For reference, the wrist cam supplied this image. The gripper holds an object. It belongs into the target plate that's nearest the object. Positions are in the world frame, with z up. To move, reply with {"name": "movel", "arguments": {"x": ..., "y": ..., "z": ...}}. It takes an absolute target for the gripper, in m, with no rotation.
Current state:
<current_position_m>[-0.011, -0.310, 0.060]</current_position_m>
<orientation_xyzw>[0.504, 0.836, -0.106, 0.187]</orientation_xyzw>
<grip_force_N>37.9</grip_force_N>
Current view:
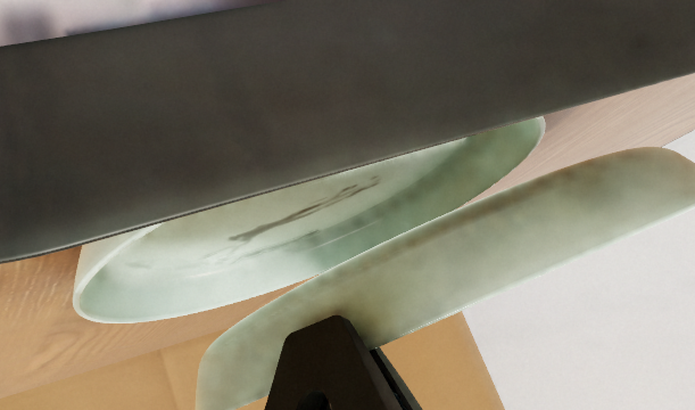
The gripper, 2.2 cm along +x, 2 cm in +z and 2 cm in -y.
{"name": "movel", "arguments": {"x": 0.011, "y": -0.330, "z": 0.080}}
